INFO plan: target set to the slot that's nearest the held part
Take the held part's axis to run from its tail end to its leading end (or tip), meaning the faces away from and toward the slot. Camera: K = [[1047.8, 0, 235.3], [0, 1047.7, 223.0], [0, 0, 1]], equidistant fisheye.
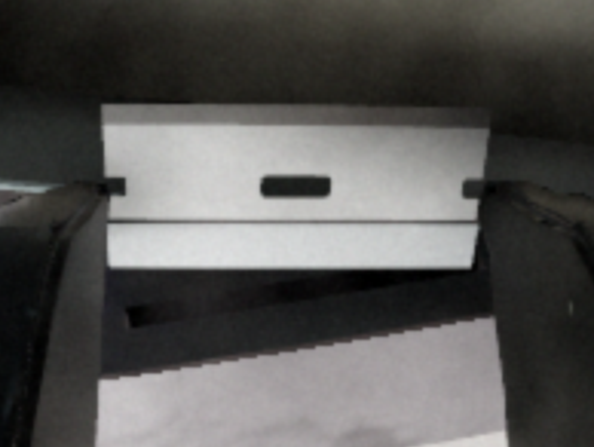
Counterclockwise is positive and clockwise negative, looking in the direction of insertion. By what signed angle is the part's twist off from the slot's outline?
-3°
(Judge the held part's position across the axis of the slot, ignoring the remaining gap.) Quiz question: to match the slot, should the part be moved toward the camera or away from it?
Away from it
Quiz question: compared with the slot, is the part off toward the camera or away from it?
Toward it
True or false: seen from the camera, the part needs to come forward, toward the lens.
False
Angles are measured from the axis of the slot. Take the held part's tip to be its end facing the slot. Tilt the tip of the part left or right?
Right
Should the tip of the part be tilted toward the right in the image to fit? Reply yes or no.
yes
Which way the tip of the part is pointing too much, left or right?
It points too much to the left.
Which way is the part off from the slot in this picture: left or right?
left
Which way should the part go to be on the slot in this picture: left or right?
right
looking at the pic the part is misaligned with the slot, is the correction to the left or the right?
to the right
